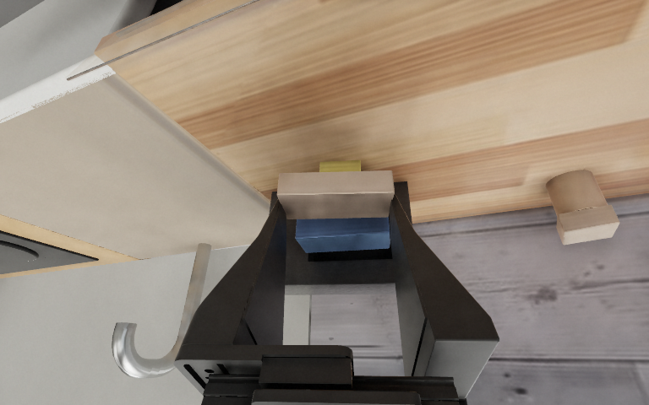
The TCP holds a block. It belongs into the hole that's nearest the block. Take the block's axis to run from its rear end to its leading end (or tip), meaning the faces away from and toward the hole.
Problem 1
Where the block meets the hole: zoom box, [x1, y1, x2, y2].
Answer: [230, 110, 430, 310]
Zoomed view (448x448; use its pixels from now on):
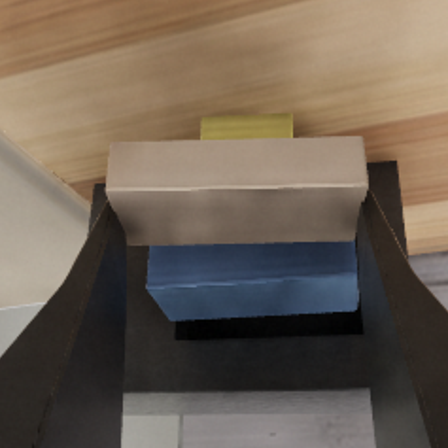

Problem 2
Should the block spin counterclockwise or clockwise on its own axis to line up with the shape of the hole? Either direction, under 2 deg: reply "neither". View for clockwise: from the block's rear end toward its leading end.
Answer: neither

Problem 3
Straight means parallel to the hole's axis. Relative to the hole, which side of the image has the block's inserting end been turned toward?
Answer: Left

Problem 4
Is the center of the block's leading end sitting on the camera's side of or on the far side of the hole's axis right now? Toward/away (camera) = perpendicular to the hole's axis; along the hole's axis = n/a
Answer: far side

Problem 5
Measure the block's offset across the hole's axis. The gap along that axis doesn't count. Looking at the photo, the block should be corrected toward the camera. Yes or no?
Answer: Yes
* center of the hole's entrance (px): [270, 313]
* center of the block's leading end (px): [239, 221]
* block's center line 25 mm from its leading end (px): [235, 170]
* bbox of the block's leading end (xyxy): [126, 195, 355, 247]
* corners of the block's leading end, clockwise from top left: [130, 200], [350, 195], [355, 243], [126, 247]
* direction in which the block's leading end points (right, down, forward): [0.07, 0.49, 0.87]
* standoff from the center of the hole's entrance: 0.0415 m
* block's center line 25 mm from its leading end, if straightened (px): [221, 173]
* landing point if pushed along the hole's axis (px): [260, 279]
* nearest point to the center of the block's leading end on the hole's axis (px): [250, 261]
